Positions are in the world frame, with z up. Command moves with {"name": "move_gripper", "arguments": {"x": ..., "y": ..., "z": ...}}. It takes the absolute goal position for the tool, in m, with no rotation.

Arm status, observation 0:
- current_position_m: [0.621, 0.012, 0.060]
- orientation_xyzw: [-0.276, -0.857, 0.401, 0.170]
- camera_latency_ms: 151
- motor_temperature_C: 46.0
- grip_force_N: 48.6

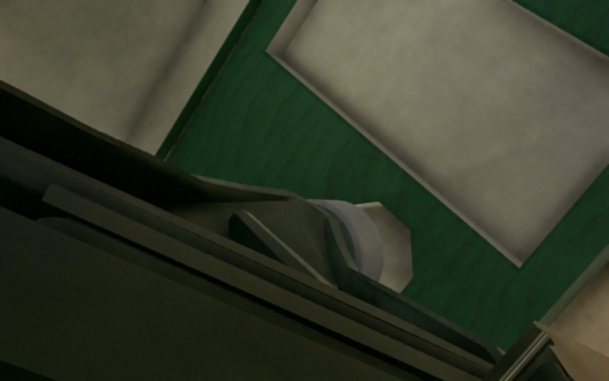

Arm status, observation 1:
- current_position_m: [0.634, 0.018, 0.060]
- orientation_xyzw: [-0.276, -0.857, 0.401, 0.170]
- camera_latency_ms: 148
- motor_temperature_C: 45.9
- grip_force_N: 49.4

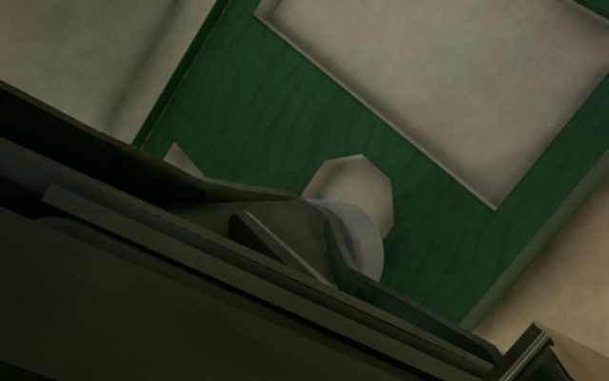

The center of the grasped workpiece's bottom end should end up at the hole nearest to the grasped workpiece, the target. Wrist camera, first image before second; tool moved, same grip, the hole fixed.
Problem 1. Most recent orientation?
[-0.276, -0.857, 0.401, 0.170]
